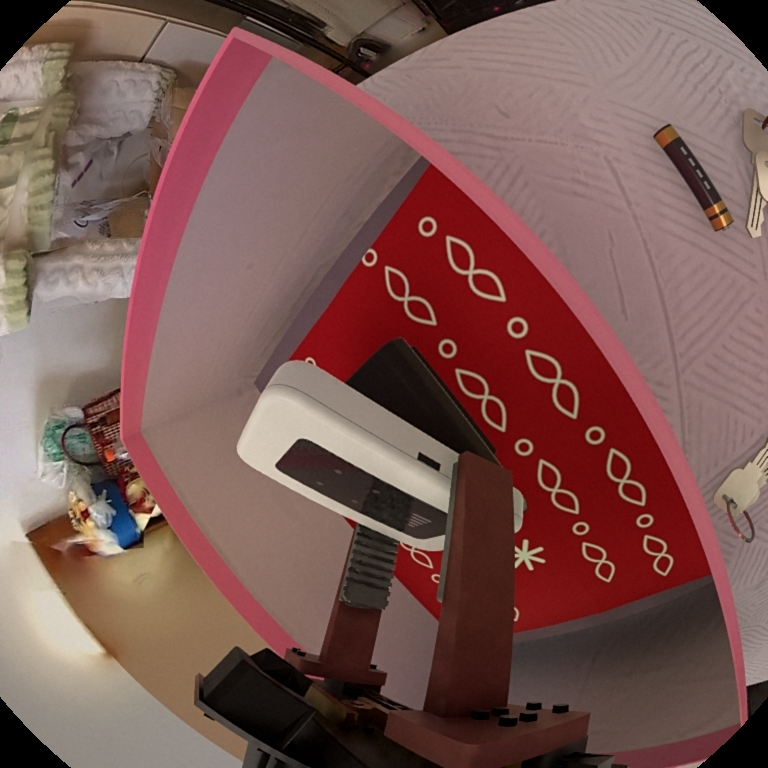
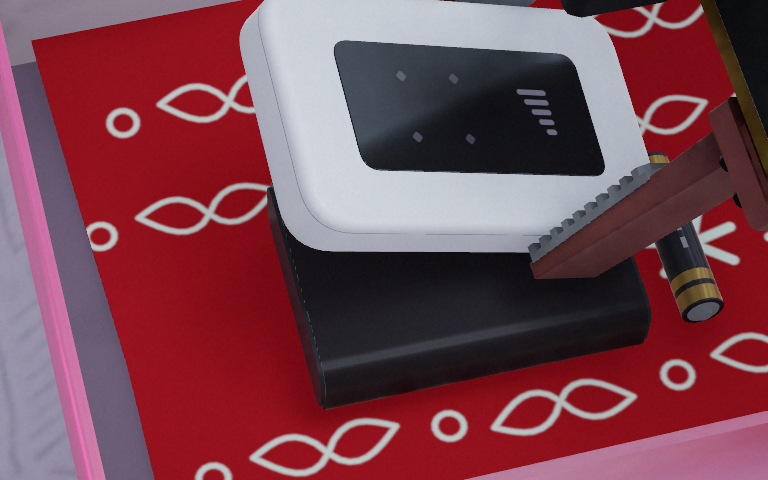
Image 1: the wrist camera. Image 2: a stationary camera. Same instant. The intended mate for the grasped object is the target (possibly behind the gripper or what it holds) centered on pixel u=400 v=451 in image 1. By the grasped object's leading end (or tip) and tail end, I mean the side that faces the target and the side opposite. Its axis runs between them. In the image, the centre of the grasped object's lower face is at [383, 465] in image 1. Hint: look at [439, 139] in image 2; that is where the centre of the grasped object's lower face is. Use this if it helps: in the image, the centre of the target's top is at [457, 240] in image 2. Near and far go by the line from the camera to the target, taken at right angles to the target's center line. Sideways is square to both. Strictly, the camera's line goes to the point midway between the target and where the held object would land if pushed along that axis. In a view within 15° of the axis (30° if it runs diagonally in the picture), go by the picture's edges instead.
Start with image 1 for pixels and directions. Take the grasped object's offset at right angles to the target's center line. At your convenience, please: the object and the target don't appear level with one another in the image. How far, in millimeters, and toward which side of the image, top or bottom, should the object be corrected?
Toward the bottom, 0.7 mm
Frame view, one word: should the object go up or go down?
down
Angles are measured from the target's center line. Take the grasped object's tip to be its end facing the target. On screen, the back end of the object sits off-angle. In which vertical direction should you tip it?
Up
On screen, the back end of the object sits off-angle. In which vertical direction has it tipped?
Down
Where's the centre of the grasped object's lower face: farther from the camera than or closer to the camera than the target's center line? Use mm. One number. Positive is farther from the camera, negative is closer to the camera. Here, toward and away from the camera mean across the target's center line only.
-11.9
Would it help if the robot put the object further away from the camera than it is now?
Yes
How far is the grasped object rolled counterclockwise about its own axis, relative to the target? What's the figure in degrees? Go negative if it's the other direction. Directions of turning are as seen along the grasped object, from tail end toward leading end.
2.3
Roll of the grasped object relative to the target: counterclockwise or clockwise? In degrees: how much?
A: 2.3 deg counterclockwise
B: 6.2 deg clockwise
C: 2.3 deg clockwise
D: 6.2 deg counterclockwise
A
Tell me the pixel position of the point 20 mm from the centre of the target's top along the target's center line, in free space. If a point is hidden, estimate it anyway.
[376, 474]
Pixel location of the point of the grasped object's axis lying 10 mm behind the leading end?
[375, 489]
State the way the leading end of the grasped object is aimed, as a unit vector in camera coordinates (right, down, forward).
[0.25, -0.70, 0.66]
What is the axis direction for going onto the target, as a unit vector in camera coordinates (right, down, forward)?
[0.50, -0.30, 0.81]
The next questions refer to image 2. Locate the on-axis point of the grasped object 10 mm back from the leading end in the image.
[462, 118]
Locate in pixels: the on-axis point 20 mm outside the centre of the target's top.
[462, 193]
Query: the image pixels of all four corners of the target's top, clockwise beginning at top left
[266, 180], [587, 119], [652, 302], [317, 370]
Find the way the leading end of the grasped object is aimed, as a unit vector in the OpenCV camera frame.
[-0.50, 0.43, 0.75]
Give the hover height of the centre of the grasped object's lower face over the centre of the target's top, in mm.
25.7 mm
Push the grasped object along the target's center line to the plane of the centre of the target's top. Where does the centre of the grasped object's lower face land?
[433, 201]
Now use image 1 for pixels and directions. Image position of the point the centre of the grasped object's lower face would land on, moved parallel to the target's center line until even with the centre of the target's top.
[414, 435]
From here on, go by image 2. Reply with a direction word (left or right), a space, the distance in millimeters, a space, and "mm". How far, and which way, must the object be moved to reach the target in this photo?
right 6.2 mm
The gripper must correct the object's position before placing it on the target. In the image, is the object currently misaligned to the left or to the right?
To the left
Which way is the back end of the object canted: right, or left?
It's canted right.
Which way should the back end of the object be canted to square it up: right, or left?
It should be canted left.
